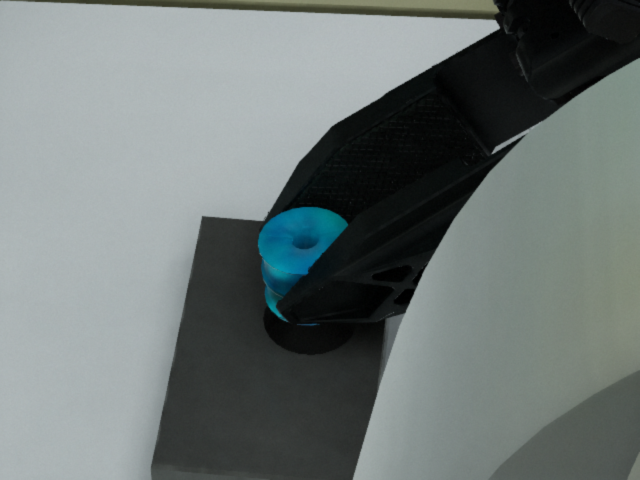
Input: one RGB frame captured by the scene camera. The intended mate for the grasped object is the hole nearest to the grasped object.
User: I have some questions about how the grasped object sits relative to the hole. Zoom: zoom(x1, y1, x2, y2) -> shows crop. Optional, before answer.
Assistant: zoom(170, 160, 380, 370)
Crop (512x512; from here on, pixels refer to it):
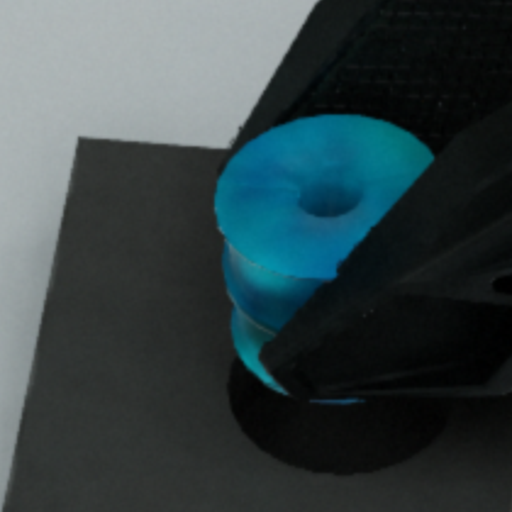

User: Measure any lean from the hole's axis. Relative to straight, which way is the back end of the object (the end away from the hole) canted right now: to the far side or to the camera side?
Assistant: Far side

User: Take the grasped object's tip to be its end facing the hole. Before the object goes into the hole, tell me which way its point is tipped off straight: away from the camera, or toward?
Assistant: Toward

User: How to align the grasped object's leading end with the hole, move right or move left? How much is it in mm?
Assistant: 0 mm

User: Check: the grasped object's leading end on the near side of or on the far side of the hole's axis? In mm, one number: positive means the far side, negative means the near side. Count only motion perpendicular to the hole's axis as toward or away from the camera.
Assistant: 0

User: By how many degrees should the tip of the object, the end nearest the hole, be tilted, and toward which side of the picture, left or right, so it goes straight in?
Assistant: 4° to the left

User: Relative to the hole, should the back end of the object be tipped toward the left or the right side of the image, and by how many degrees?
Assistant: Toward the right side, 4 degrees

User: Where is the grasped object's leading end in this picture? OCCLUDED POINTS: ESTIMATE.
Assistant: [343, 321]

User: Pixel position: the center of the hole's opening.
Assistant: [342, 386]

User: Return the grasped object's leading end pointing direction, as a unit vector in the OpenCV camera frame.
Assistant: [0.08, 0.71, 0.70]

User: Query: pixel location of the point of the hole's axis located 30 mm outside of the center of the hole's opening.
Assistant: [341, 164]

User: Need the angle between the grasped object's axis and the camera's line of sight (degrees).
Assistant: 44°

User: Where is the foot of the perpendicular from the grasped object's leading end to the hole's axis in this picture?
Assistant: [342, 320]

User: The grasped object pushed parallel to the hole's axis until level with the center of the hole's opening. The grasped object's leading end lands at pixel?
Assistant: [343, 387]
